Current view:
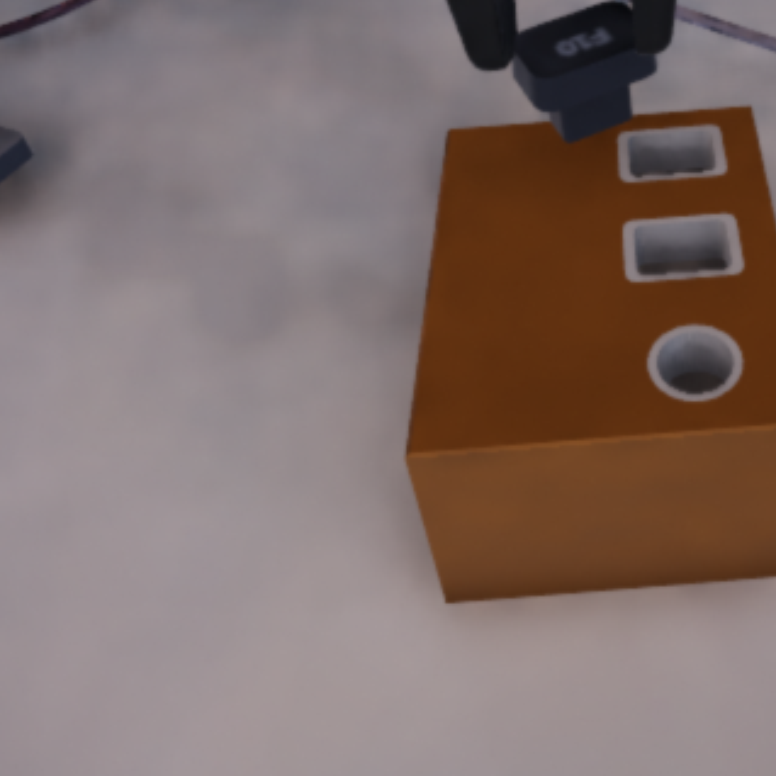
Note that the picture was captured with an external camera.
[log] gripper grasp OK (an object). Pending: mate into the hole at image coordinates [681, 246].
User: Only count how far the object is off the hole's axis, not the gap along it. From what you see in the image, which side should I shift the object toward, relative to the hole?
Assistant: The right

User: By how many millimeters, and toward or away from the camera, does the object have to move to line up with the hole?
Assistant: 1 mm toward the camera.

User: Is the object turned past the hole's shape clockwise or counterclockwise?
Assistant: counterclockwise

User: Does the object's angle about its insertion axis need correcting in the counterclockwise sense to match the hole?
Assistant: No.

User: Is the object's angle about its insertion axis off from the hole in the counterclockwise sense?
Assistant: Yes.
